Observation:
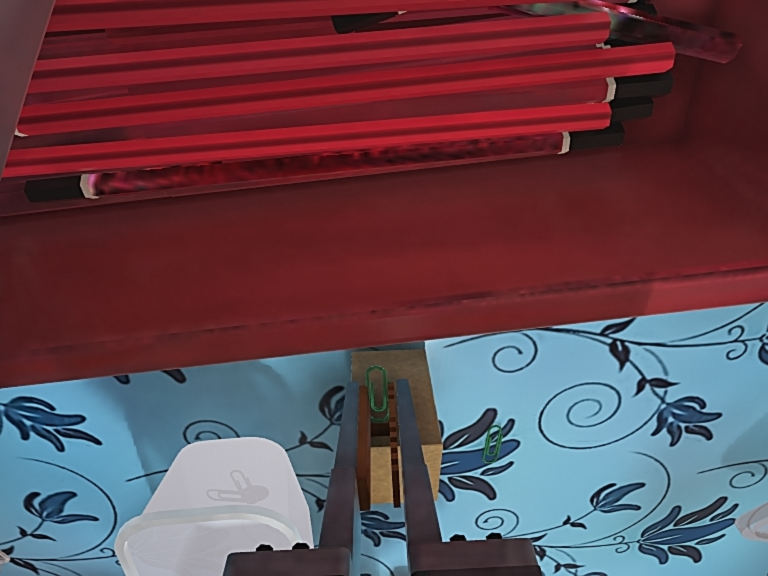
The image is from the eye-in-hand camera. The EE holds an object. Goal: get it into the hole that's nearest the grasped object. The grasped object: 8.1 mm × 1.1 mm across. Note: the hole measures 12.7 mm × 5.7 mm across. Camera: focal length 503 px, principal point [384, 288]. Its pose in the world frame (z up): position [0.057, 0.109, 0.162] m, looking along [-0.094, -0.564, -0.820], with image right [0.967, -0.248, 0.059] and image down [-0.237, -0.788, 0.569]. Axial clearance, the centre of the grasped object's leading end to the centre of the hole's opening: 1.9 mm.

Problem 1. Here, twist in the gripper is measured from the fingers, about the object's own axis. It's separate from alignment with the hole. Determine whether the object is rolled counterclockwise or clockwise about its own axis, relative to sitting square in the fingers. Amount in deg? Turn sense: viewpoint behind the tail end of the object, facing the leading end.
Clockwise, 1 deg

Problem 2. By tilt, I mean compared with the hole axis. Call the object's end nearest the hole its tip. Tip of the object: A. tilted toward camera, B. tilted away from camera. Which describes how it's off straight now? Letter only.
B

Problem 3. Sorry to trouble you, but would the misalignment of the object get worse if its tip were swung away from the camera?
Yes

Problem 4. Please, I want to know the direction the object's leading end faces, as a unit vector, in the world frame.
[-0.24, -0.97, -0.07]

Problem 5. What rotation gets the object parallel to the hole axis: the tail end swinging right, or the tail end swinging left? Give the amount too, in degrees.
0 deg

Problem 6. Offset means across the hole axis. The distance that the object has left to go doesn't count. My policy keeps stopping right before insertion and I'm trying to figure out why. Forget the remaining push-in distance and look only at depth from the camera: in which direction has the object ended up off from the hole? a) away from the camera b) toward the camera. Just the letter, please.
a

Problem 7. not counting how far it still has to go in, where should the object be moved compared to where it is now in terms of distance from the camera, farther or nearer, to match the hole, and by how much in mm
nearer, 2 mm

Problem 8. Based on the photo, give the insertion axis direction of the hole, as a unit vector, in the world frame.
[-0.25, -0.97, 0.00]

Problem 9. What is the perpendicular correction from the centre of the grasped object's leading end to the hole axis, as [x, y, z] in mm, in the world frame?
[0.3, -0.1, 1.9]

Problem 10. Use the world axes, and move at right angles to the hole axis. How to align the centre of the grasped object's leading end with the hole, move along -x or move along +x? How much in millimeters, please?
0 mm

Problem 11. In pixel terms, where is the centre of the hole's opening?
[380, 429]

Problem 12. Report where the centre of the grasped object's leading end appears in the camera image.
[379, 421]

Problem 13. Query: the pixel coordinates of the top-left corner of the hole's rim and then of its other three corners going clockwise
[362, 424], [397, 422], [398, 435], [362, 436]

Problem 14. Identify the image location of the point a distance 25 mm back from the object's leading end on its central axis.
[378, 375]

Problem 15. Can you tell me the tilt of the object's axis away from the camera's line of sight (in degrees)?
37 deg

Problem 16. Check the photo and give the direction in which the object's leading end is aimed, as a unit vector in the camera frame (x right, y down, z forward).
[0.01, 0.78, 0.62]

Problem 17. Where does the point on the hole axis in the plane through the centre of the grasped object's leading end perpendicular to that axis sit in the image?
[380, 426]

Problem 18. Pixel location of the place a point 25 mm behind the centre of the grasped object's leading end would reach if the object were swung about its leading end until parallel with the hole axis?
[378, 371]

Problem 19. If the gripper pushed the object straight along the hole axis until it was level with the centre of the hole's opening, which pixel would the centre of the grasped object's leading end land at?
[379, 425]

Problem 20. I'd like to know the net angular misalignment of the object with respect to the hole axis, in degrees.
4 deg

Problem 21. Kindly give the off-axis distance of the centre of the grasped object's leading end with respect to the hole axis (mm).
2 mm
